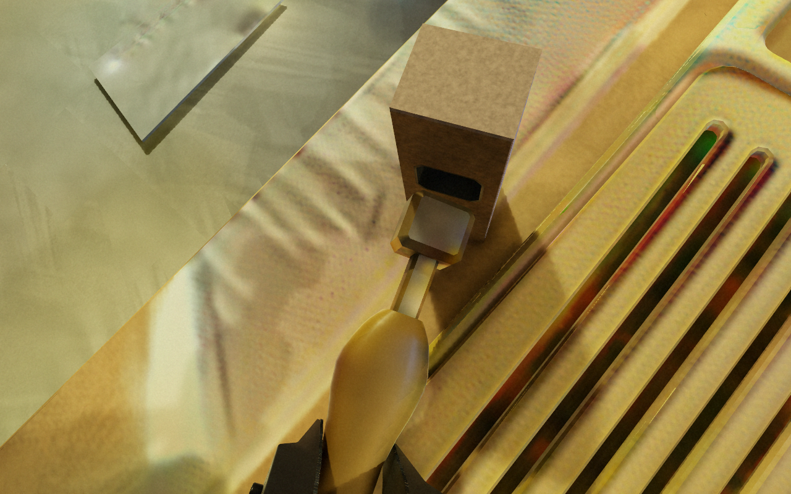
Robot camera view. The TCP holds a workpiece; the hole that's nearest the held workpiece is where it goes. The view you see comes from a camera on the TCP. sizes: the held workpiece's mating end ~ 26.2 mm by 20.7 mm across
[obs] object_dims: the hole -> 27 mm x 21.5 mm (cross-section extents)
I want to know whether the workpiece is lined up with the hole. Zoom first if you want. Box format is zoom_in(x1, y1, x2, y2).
zoom_in(280, 110, 630, 460)
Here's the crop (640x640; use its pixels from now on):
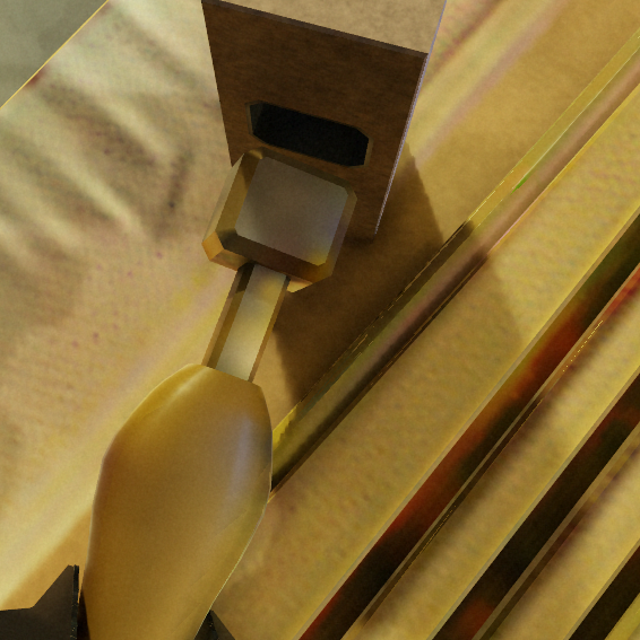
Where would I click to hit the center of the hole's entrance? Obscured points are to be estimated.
[307, 136]
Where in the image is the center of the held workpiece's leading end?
[295, 172]
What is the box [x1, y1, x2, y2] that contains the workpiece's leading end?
[237, 140, 358, 200]
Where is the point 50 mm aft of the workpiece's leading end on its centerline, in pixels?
[222, 393]
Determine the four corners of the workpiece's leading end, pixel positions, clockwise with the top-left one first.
[257, 140], [358, 181], [330, 200], [237, 163]
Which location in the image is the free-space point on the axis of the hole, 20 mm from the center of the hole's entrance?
[280, 216]
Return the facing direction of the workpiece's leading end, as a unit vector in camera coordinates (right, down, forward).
[0.32, -0.92, 0.23]
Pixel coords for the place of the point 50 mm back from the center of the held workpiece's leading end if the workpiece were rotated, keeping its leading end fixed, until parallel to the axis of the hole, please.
[219, 392]
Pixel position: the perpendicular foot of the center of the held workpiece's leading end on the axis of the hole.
[292, 179]
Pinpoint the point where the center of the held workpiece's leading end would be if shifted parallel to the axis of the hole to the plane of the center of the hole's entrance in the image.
[310, 127]
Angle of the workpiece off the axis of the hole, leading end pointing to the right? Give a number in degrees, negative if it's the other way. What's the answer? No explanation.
-1
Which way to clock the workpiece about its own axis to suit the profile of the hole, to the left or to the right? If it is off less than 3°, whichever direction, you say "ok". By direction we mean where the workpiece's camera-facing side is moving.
left
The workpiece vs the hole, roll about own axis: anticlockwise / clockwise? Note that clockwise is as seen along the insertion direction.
clockwise
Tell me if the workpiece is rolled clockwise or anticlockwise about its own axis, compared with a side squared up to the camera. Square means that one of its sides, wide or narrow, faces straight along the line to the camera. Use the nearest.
clockwise
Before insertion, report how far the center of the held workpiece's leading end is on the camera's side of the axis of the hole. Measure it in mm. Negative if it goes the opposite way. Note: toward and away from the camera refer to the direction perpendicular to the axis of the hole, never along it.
+4.8
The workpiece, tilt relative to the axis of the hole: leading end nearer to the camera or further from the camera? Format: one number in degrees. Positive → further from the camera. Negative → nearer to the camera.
-1
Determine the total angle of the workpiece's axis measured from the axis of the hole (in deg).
1°
